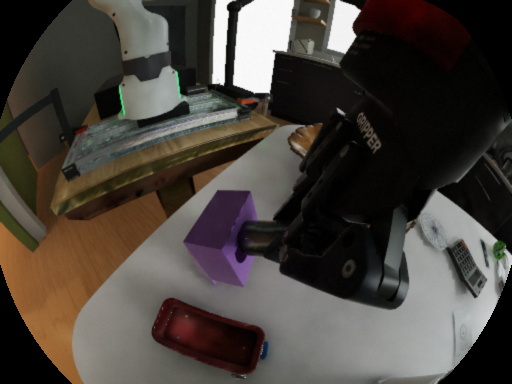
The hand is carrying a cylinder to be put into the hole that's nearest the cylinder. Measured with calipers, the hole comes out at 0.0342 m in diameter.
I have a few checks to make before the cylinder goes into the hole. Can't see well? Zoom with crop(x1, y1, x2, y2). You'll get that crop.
crop(210, 190, 310, 290)
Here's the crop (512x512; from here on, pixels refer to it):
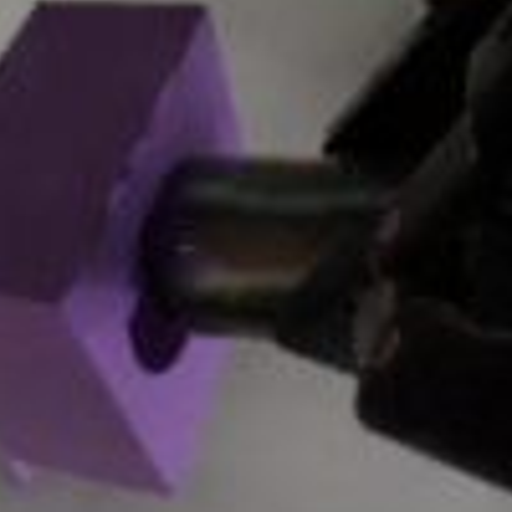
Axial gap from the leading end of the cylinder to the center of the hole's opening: 3 mm
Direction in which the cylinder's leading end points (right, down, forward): [-0.90, 0.05, 0.43]
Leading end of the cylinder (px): (191, 244)
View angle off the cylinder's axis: 62 degrees
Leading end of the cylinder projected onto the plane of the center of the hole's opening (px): (177, 242)
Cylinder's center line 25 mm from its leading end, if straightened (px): (327, 258)
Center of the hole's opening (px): (168, 281)
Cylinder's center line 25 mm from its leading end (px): (322, 251)
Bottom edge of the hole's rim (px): (157, 374)

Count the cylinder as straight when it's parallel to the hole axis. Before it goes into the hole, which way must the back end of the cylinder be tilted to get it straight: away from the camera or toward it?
The back end must be tilted 7° away from the camera.

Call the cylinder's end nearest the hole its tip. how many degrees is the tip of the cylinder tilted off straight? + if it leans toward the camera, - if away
-7°

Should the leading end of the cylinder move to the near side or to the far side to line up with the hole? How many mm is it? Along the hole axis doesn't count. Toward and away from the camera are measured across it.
Unclear from this view: somewhere between 8 mm to the near side and 2 mm to the far side. I'd look again from closer, or from another side.
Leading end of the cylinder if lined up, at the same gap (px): (182, 282)

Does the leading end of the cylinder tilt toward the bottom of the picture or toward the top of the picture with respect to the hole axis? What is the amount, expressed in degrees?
Down, 2 degrees
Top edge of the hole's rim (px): (180, 186)
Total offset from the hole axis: 7 mm
